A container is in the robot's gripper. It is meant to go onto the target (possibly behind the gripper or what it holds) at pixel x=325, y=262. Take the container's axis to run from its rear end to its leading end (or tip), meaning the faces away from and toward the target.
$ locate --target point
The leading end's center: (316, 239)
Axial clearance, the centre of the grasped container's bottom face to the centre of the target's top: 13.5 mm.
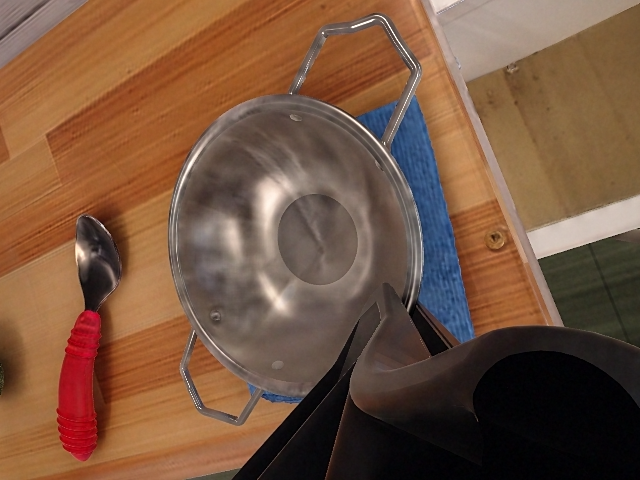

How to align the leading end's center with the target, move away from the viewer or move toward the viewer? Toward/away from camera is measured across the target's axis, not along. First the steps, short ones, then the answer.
Leading end at (316, 239), target at (325, 262)
Gap along the axis ≈ 13.5 mm
Pushed straight on, it lands at (327, 237)
Its miss has a component of 8.2 px toward the viewer
Scale that way ≈ 2.27 px/mm
Offset = 8.2 / 2.27 = 3.6 mm
So: away
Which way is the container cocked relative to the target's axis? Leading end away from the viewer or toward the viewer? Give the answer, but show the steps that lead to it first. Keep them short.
If it were straight, the container would be seen about 20° from end-on
It's seen about 30° from end-on
Its rear end leans 30 - 20 = 10° away from the viewer, so its leading end points toward the viewer
So: toward
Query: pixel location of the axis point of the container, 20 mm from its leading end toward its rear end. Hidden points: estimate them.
(287, 246)
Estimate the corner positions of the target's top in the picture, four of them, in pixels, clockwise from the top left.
(193, 171), (418, 91), (490, 374), (249, 402)
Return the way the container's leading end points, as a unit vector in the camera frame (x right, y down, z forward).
[0.48, -0.11, 0.87]
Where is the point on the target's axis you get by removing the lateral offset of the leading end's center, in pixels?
(314, 266)
